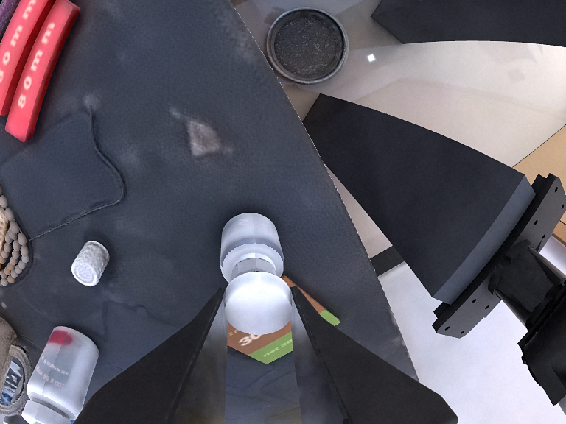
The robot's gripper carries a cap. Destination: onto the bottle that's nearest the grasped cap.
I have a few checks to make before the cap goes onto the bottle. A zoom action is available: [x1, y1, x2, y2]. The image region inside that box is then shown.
[180, 220, 310, 350]
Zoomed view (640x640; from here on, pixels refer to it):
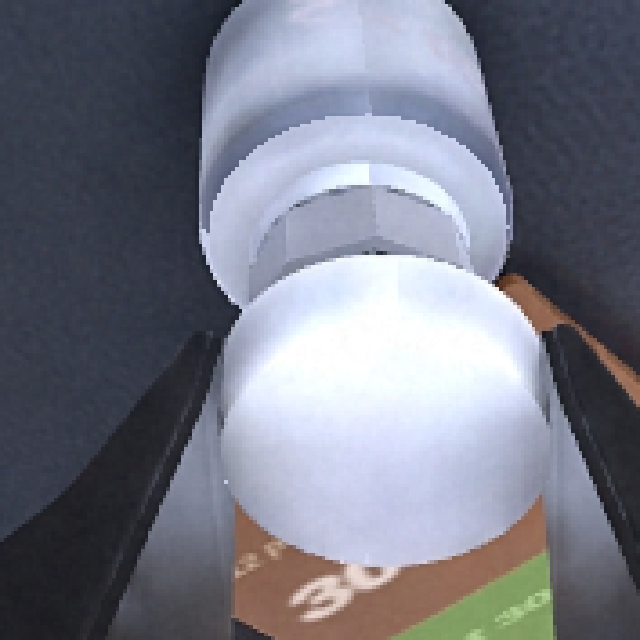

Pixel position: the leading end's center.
(383, 368)

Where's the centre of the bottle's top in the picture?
(367, 328)

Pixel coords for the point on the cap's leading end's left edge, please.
(223, 375)

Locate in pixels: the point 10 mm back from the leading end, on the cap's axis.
(384, 454)

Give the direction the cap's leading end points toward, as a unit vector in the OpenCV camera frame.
[-0.08, -0.44, 0.90]

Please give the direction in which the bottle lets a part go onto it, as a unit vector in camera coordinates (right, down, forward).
[-0.14, -0.47, 0.87]

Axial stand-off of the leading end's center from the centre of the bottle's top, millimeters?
11 mm

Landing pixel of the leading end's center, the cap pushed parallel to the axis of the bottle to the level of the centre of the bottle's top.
(374, 286)

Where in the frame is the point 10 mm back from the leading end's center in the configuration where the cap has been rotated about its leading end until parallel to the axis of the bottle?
(392, 456)

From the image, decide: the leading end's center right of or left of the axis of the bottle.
right

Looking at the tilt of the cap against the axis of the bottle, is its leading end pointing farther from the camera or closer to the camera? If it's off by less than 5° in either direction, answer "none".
none

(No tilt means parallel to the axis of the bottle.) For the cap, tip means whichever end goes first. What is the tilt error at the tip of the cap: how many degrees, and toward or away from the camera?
2° away from the camera

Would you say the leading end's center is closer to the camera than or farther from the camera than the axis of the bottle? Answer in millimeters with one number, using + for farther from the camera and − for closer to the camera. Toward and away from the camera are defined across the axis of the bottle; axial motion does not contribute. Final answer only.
-5

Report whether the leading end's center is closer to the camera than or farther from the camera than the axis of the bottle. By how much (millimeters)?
closer, 5 mm

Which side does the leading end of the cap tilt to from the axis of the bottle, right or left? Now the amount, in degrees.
right, 3°

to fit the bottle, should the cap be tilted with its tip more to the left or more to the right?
left
